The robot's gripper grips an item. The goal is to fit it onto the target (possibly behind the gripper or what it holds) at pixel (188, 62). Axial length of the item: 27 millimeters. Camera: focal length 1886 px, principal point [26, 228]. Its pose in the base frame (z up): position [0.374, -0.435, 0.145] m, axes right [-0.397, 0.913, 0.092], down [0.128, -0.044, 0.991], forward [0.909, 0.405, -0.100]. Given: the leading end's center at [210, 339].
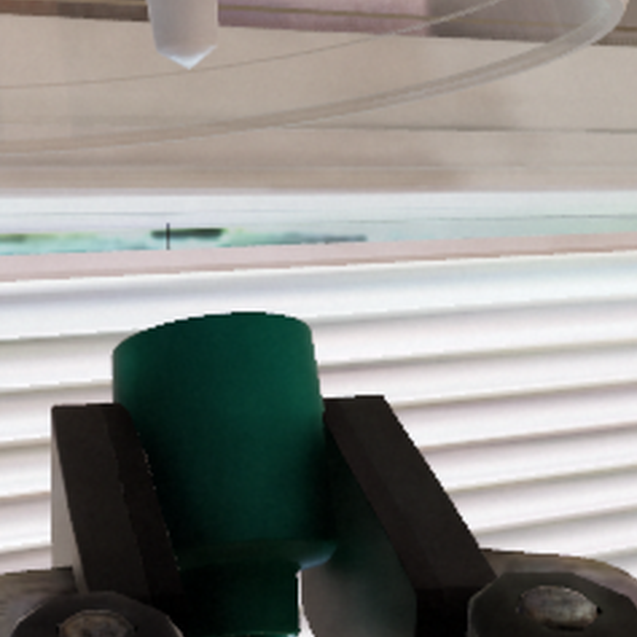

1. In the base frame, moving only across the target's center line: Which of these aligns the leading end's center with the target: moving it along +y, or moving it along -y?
+y

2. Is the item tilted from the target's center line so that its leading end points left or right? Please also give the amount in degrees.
0°

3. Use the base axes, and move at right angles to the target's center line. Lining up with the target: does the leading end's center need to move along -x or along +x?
+x

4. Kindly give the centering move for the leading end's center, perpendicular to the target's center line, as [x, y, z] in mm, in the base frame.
[4.4, 3.2, 0.0]

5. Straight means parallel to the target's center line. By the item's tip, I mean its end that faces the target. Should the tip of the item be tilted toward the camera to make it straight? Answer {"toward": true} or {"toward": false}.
{"toward": true}

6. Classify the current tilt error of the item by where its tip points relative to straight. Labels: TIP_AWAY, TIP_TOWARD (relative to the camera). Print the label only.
TIP_AWAY

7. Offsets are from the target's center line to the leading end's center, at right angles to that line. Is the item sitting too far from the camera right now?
No

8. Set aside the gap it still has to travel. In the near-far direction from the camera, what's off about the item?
It's too near the camera.

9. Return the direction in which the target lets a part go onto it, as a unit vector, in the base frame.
[0.00, 0.00, -1.00]
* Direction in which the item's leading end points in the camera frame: [-0.06, -0.93, 0.36]
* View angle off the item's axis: 72°
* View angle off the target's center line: 80°
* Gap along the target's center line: 26.4 mm
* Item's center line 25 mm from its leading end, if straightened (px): [238, 618]
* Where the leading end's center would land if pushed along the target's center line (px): [180, 53]
